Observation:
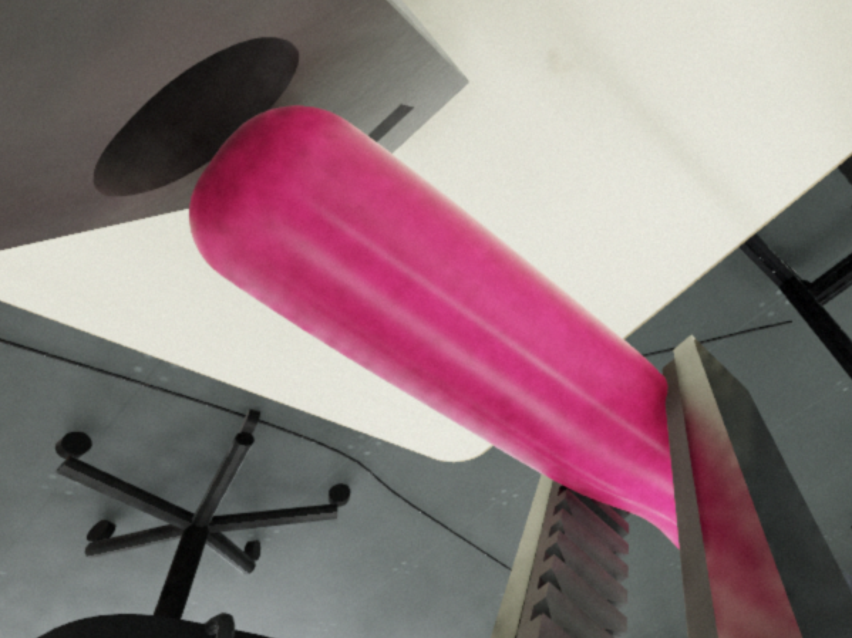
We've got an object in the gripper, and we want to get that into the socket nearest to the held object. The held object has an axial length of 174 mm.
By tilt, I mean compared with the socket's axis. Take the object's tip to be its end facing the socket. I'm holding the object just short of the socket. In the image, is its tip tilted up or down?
Down

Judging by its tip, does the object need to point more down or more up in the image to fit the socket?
up

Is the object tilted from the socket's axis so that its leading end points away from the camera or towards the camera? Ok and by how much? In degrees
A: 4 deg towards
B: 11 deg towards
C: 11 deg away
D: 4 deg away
A

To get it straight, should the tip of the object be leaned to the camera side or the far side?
Lean it 4° to the far side.

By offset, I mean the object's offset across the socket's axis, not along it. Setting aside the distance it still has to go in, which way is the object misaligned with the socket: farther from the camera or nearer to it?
Farther

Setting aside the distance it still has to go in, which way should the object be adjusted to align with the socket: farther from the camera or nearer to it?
Nearer
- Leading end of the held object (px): (220, 150)
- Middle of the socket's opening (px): (206, 119)
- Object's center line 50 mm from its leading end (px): (568, 395)
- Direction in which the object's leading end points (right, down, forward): [-0.73, -0.57, -0.37]
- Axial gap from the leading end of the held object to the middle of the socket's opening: 1.9 mm
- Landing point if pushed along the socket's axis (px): (205, 136)
